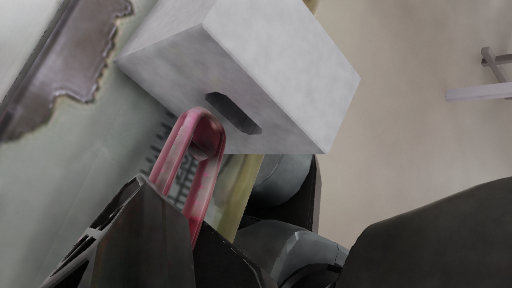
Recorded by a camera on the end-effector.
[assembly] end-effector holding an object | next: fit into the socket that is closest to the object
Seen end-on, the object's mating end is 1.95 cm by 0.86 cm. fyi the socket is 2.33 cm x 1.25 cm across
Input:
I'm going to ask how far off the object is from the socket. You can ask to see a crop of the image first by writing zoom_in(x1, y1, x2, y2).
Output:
zoom_in(130, 90, 310, 270)
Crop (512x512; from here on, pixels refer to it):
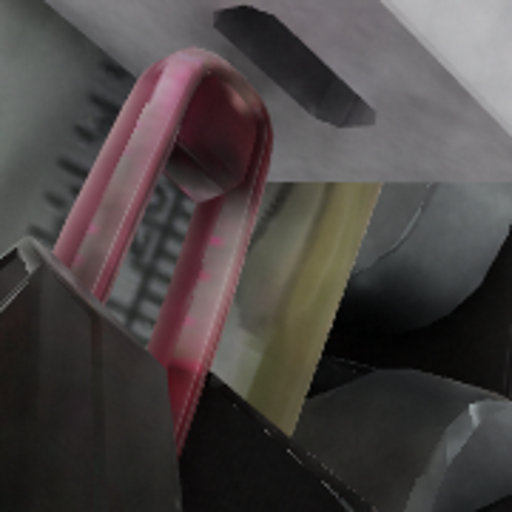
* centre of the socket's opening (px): [295, 69]
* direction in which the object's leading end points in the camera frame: [0.18, -0.70, 0.69]
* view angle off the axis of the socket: 65 degrees
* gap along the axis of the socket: 4 mm
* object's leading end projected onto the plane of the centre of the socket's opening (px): [239, 53]
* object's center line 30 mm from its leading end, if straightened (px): [97, 292]
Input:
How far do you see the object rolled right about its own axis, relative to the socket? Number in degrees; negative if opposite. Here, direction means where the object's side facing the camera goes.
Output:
+1
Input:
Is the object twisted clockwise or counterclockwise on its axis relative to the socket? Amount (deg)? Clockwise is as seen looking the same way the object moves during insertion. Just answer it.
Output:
clockwise, 1 degree
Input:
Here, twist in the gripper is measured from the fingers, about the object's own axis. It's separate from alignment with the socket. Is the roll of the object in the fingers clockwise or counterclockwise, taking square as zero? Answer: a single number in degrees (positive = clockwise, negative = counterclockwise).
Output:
+1
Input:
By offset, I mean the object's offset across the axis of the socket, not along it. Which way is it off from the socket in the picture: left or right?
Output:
Left
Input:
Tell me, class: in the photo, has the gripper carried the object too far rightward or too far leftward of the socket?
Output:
It has carried it too far leftward.
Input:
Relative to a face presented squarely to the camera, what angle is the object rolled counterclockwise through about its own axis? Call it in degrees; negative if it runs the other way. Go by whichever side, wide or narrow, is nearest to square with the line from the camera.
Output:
-33
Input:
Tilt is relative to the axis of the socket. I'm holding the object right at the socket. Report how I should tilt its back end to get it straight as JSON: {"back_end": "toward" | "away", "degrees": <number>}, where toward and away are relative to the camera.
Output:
{"back_end": "away", "degrees": 23}
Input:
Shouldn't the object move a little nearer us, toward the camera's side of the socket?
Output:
Yes
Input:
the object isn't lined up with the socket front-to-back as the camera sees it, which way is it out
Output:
back, away from the camera
